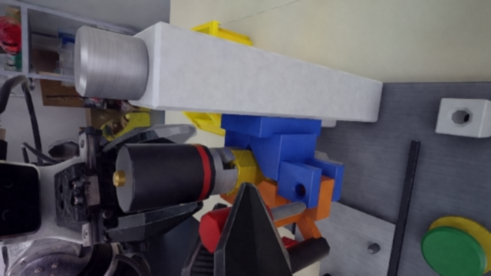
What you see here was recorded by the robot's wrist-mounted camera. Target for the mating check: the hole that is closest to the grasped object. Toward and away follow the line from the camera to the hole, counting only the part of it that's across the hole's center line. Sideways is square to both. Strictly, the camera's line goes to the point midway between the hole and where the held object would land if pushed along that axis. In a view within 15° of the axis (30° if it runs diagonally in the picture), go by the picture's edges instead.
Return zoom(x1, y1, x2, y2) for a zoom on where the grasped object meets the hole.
zoom(260, 170, 360, 270)
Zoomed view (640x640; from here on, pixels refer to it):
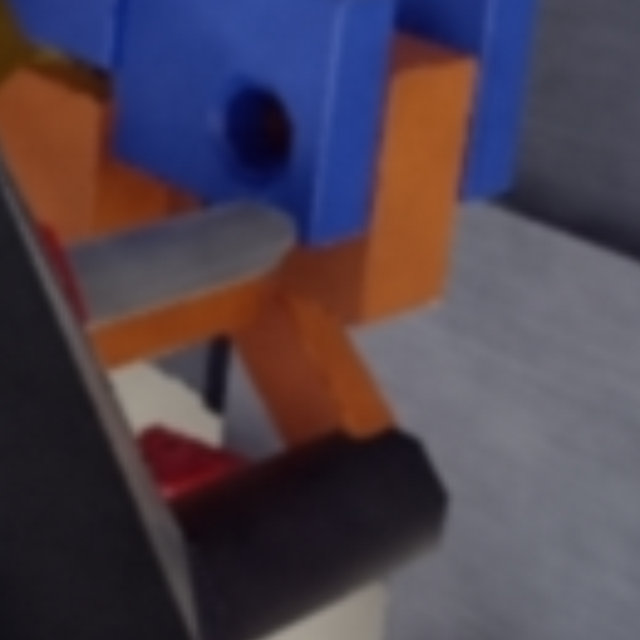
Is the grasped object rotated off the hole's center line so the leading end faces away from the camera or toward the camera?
away
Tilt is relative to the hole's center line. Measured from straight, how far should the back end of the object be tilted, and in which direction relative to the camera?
3°, away from the camera
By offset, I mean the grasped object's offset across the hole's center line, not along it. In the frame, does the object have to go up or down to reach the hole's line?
It has to go up in the frame.
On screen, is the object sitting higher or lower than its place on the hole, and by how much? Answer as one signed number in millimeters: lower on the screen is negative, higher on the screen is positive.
-8.6 mm
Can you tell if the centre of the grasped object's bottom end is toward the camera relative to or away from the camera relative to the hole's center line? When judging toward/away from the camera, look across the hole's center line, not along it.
toward
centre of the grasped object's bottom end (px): [285, 228]
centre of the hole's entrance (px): [249, 131]
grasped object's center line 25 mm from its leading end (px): [89, 283]
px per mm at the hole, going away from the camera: 8.6
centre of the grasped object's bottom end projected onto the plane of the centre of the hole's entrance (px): [293, 225]
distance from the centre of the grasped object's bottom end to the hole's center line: 8.8 mm
